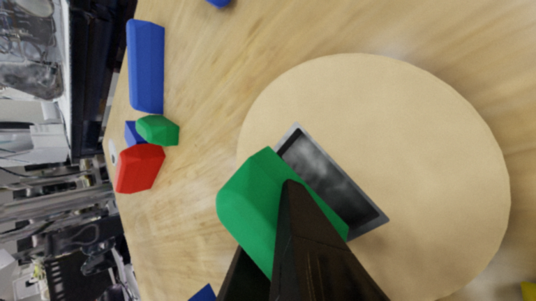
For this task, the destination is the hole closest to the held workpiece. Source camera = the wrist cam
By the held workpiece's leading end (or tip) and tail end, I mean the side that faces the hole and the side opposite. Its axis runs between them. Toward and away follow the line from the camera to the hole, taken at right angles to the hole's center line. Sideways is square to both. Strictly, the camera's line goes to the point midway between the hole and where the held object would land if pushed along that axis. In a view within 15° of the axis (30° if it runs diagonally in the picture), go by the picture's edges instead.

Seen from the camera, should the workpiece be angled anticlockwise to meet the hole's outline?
Yes
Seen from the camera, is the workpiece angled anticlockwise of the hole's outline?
No
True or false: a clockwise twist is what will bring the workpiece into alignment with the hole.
False
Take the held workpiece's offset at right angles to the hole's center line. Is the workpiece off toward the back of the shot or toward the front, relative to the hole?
Toward the back
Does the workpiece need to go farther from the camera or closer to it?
Closer to the camera, by 14.1 mm.
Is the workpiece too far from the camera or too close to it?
Too far from the camera, by 14.1 mm.
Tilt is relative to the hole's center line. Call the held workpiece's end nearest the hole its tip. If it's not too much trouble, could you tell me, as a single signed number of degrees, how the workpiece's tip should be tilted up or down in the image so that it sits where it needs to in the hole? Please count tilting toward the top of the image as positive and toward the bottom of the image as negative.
-13°
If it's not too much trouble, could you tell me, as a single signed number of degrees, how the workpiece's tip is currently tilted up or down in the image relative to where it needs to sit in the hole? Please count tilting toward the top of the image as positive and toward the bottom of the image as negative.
+13°
